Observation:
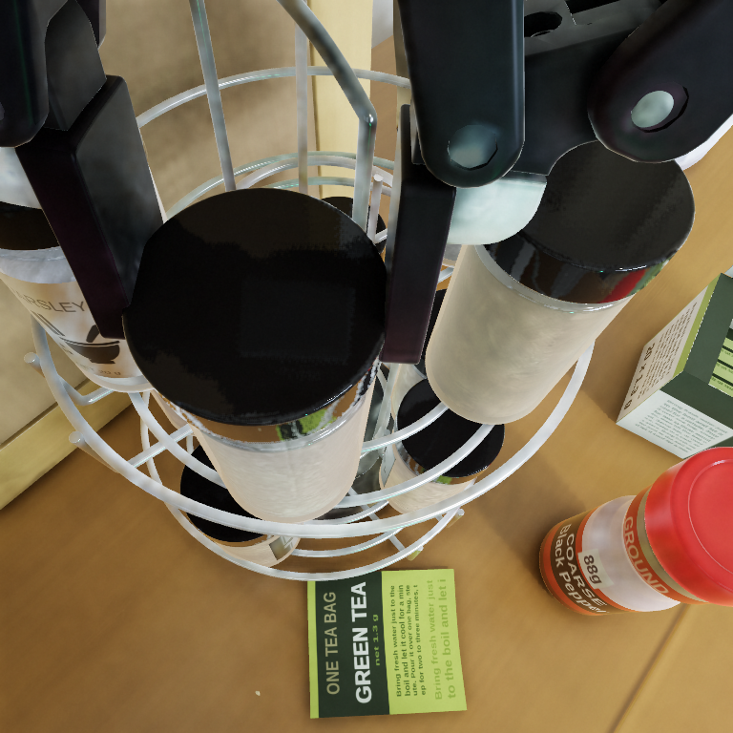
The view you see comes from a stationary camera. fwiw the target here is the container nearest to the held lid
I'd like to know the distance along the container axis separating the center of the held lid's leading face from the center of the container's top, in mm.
10.1 mm
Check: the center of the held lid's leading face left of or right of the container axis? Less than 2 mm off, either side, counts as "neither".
neither
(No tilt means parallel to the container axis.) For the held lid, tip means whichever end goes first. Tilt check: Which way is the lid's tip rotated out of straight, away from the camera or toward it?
The tip is rotated 4° away from the camera.
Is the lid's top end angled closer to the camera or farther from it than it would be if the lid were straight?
It's angled closer to the camera.
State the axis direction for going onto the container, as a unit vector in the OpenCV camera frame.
[-0.07, 0.44, 0.90]
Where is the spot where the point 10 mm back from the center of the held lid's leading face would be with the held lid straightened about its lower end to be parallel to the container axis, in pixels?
[261, 297]
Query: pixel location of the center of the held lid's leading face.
[266, 326]
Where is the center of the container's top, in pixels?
[272, 348]
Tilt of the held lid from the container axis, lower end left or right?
right
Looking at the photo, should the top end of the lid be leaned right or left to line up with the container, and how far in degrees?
Right, 2°
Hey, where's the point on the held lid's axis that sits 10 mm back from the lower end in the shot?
[260, 301]
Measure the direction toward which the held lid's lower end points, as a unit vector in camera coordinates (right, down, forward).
[-0.05, 0.37, 0.93]
